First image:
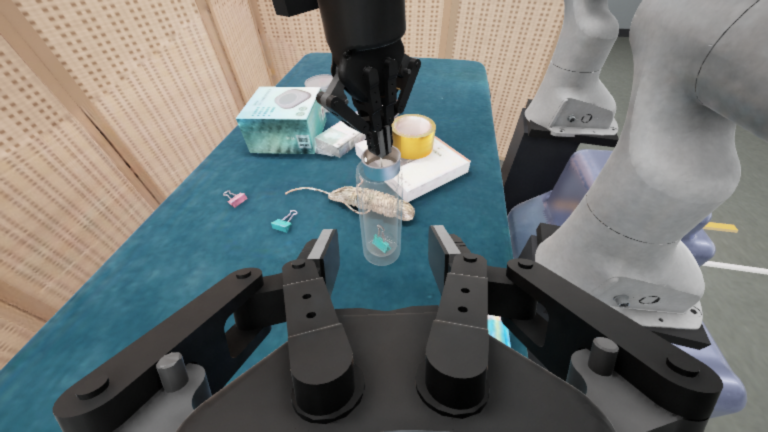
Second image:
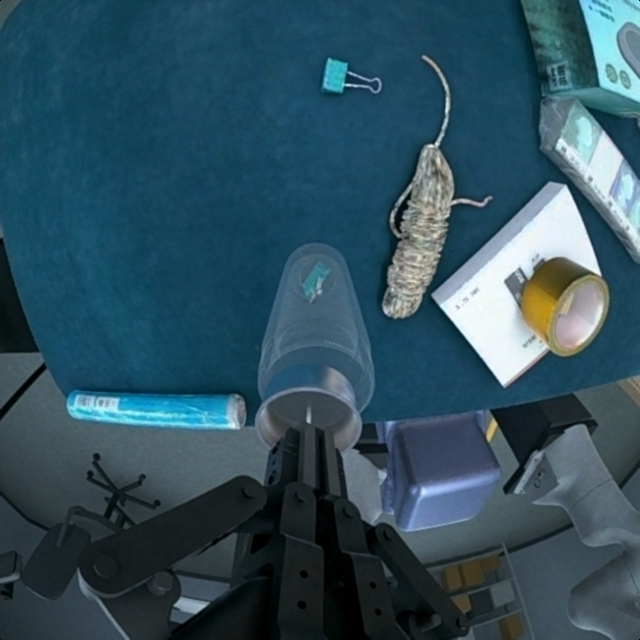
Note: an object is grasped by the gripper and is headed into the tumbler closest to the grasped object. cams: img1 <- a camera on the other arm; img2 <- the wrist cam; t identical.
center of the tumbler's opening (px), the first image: (379, 168)
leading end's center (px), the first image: (382, 169)
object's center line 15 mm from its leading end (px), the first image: (381, 160)
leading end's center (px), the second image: (309, 400)
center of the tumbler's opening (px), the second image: (316, 390)
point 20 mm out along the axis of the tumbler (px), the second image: (316, 417)
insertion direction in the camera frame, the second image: [-0.01, -0.46, 0.89]
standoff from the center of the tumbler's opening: 3 mm
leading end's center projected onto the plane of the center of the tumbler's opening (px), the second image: (309, 397)
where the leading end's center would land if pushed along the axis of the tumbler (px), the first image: (382, 171)
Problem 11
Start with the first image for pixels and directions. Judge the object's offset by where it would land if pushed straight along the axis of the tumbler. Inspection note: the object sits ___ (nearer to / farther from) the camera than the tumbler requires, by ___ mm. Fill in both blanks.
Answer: Nearer to, 5 mm
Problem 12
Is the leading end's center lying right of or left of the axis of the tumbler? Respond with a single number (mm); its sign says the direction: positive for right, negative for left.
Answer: 4
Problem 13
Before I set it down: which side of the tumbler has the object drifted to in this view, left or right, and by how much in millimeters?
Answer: Right, 4 millimeters
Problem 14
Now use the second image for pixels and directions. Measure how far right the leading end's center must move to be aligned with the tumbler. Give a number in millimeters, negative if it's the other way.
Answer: 4
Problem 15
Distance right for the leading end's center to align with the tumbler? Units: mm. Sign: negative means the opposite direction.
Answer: 4
